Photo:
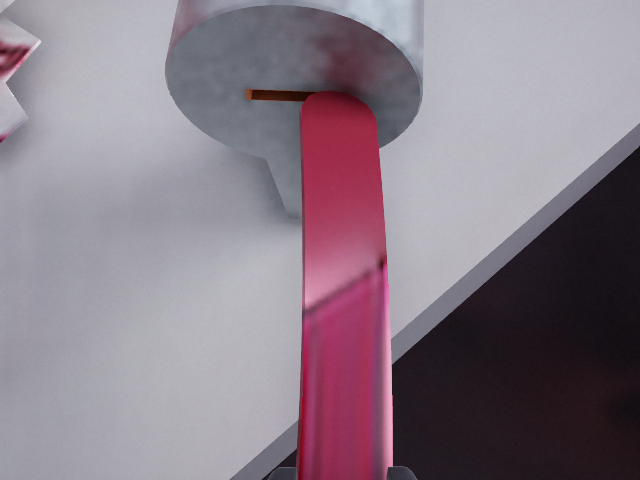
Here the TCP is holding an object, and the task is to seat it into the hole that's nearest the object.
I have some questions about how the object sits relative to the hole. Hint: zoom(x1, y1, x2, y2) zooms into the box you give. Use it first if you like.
zoom(130, 40, 500, 410)
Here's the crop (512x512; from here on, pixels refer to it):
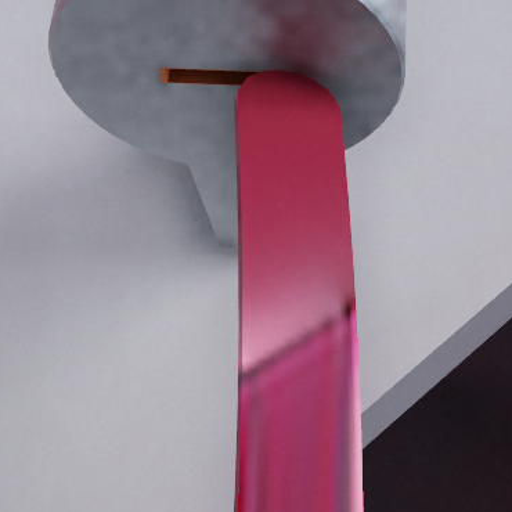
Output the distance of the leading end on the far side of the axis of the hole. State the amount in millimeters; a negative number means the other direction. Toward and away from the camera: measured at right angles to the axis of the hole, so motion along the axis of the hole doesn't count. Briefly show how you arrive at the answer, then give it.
Leading end at [289, 75], hole at [226, 77]
Gap along the axis ≈ 0.3 mm
Pushed straight in, it lands at [289, 73]
Its miss has a component of 10.3 px to the near side
Scale that way ≈ 4.36 px/mm
Offset = 10.3 / 4.36 = 2.4 mm
Final answer: -2.4
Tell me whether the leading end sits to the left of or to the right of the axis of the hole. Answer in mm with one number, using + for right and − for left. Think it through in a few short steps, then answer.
Leading end at [289, 75], hole at [226, 77]
Gap along the axis ≈ 0.3 mm
Pushed straight in, it lands at [289, 73]
Its miss has a component of 63.1 px right
Scale that way ≈ 7.12 px/mm
Offset = 63.1 / 7.12 = 8.9 mm
Final answer: 8.9
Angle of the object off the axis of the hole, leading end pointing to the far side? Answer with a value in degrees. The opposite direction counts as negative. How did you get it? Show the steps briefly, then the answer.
If it were straight, the object would be seen about 53° from end-on
It's seen about 53° from end-on
Its back end leans 53 - 53 = 0°
Final answer: 0
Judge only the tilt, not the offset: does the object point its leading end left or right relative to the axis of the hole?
Left
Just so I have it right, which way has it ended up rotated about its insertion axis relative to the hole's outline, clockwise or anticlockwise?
Clockwise
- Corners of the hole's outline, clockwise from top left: [165, 68], [286, 72], [286, 86], [167, 82]
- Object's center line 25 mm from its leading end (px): [289, 232]
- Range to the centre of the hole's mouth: 14.8 cm
